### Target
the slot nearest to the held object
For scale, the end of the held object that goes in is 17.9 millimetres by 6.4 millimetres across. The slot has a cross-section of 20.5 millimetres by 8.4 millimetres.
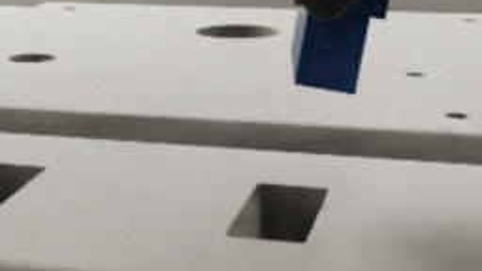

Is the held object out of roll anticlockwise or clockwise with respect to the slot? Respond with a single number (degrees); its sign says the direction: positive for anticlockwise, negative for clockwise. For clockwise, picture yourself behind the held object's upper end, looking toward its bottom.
10
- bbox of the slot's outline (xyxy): [224, 182, 329, 242]
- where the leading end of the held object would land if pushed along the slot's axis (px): (320, 205)
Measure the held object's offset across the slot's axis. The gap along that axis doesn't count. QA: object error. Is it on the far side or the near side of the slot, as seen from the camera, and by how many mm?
Far side, 2.3 mm
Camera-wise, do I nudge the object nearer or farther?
nearer
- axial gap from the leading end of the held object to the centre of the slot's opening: 0.0156 m
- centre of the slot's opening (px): (280, 210)
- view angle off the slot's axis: 73 degrees
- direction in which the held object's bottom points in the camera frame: [-0.12, 0.97, 0.19]
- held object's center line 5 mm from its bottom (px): (328, 27)
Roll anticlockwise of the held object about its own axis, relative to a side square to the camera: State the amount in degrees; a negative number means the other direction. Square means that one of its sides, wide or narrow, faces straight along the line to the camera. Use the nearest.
5
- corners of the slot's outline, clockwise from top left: (258, 182), (329, 187), (305, 242), (224, 235)
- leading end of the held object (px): (321, 70)
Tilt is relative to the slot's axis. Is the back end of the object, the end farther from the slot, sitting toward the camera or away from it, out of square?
Toward the camera
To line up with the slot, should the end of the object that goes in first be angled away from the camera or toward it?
toward
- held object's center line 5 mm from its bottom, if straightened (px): (321, 26)
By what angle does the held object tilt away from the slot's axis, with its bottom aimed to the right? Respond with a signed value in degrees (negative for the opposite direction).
-9
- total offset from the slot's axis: 0.0050 m
